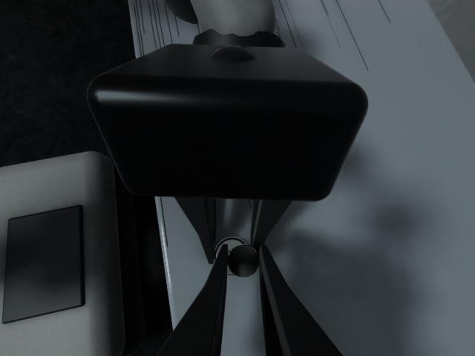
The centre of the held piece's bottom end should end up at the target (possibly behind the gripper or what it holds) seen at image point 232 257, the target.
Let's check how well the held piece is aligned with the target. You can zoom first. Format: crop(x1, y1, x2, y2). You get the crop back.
crop(190, 220, 290, 320)
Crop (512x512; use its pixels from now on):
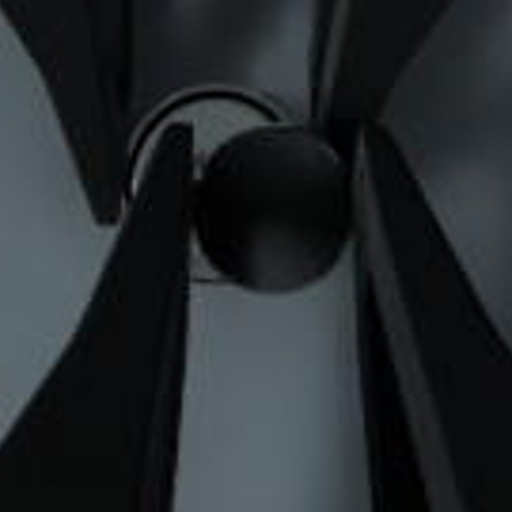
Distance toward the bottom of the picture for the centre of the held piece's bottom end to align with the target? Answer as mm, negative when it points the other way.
2
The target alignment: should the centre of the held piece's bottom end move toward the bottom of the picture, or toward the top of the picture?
Down
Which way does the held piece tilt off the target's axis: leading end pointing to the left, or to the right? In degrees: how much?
Unclear from this view: probably between 10 degrees left and 32 degrees right. A closer look or another angle would help.
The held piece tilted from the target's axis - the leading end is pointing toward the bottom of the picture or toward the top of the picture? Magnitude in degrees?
Can't tell exactly from this view: probably between 13 degrees up and 26 degrees down. A closer look or another angle would help.
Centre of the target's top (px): (215, 189)
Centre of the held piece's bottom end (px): (272, 202)
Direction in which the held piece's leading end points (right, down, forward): [-0.01, 0.11, 0.99]
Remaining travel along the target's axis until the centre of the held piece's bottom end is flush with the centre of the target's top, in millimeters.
Can't tell exactly when looking along the axis: about 23 to 40 mm. A look from the side would settle it.
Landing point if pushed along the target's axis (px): (265, 174)
